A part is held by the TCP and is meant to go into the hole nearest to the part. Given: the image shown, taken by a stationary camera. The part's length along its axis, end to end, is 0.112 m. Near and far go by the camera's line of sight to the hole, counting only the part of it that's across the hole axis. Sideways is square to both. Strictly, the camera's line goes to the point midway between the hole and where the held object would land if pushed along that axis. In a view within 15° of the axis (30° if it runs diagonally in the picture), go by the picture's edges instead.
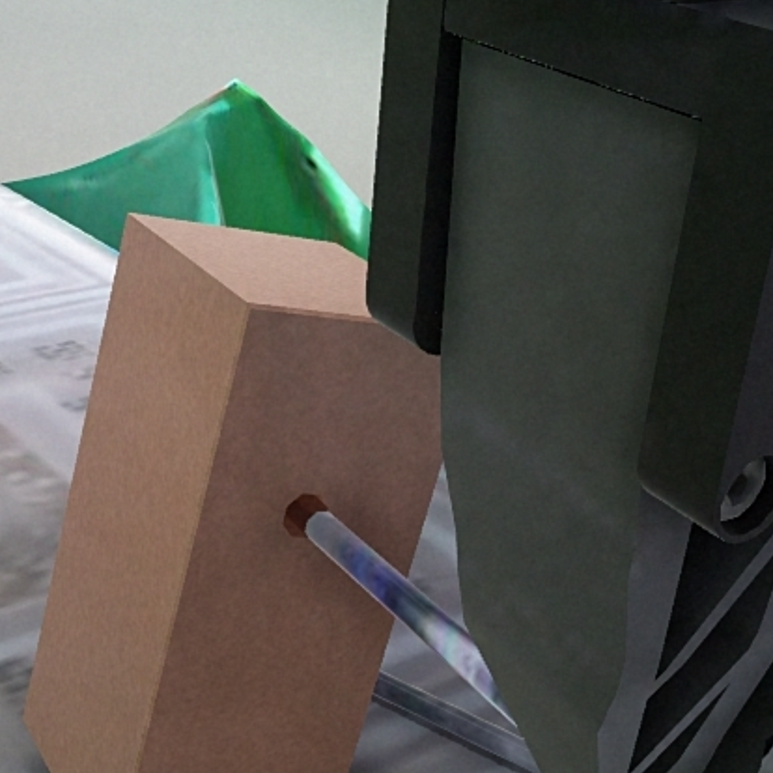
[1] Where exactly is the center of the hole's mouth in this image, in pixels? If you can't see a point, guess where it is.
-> (305, 515)
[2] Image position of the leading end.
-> (319, 525)
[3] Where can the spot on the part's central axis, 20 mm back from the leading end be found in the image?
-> (399, 596)
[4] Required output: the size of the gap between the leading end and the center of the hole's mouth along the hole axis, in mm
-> 1.6
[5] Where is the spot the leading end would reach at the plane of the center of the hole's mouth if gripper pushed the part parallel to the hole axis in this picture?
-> (314, 520)
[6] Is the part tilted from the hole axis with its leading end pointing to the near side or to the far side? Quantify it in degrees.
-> 5° to the near side
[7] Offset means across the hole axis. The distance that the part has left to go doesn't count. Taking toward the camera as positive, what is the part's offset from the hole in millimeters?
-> -1.7 mm
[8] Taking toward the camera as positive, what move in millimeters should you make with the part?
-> 1.7 mm
